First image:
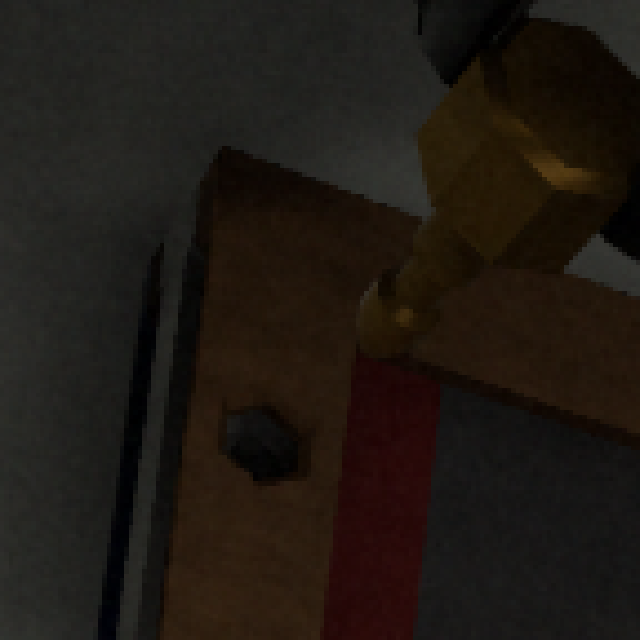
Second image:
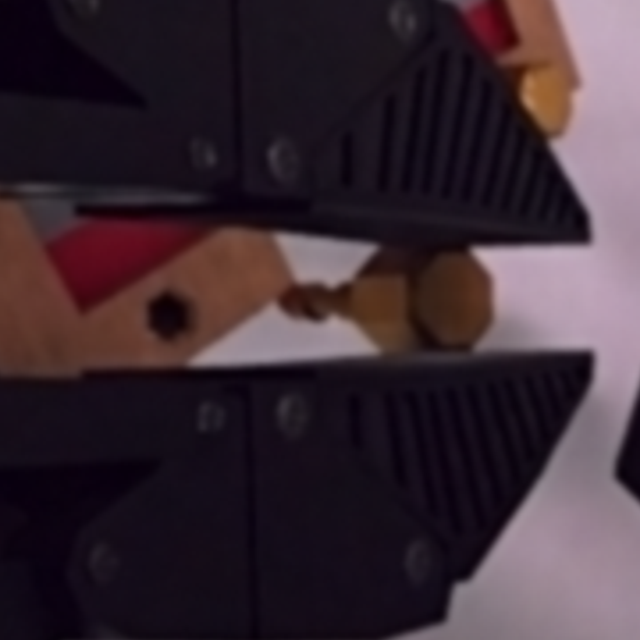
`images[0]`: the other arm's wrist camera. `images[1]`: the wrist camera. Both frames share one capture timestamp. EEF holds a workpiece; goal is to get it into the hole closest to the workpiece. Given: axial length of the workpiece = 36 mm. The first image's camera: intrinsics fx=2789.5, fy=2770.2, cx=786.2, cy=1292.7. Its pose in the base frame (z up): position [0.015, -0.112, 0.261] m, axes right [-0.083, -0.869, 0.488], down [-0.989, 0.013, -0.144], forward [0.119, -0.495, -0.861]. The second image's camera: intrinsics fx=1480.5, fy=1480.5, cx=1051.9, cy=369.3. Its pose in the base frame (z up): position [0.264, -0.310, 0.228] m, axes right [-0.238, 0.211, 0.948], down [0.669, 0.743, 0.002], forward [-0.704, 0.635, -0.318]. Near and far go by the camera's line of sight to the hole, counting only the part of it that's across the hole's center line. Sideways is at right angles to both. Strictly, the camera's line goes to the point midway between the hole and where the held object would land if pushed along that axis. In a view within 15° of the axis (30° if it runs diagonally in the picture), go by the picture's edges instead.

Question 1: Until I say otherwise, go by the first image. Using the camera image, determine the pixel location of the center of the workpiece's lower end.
[370, 346]
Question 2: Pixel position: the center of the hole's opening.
[265, 437]
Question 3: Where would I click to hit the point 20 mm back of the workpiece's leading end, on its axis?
[478, 218]
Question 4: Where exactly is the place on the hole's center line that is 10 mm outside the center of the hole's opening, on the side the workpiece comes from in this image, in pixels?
[302, 392]
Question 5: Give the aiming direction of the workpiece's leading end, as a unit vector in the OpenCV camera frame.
[-0.56, 0.25, 0.79]
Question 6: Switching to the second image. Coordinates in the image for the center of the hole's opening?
[172, 317]
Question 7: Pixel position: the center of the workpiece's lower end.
[283, 302]
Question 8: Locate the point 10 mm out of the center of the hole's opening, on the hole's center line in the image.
[222, 316]
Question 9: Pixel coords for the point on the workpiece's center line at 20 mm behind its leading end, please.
[375, 300]
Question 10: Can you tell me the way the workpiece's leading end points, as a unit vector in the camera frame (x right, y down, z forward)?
[-0.89, 0.00, 0.45]
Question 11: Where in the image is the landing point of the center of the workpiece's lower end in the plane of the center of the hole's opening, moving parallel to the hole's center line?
[170, 304]
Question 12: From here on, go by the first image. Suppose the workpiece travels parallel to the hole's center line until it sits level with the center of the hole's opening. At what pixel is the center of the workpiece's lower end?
[284, 450]
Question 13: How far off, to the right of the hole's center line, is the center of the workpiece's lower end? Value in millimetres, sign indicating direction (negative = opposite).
2.0
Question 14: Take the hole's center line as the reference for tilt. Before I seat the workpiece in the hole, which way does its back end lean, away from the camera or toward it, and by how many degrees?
Away from the camera, by 8 degrees.
